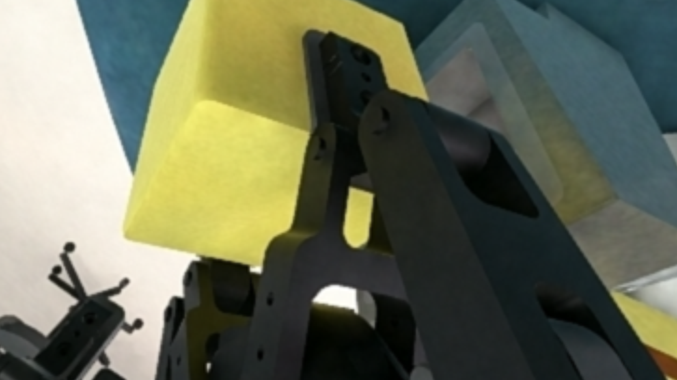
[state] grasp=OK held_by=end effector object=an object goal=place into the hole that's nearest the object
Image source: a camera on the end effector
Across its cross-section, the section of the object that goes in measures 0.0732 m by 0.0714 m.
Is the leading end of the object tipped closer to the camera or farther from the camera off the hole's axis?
farther

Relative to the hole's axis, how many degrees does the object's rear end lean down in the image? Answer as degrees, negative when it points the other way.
+3.1

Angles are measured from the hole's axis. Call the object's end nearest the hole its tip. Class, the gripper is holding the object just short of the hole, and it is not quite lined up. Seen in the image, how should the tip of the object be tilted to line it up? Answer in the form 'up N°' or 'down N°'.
down 3.1°

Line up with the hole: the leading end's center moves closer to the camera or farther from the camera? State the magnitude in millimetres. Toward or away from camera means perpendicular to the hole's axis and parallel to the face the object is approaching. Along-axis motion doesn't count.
farther, 8.8 mm

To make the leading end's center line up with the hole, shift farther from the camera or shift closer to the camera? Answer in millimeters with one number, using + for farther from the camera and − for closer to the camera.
+8.8

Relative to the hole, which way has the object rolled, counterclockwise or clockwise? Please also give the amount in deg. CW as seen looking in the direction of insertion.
clockwise, 0.5°

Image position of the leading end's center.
[359, 151]

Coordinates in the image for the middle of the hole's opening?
[422, 160]

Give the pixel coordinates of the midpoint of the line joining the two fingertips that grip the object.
[274, 120]

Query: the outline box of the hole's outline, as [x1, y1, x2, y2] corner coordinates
[359, 43, 535, 280]

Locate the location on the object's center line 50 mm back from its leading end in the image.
[236, 107]

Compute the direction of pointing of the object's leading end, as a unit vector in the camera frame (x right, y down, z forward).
[0.89, 0.31, 0.34]

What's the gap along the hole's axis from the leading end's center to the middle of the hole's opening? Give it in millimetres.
32.9 mm

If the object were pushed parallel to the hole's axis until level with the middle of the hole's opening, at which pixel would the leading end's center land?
[428, 181]

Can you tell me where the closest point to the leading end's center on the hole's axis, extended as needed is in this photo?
[355, 131]
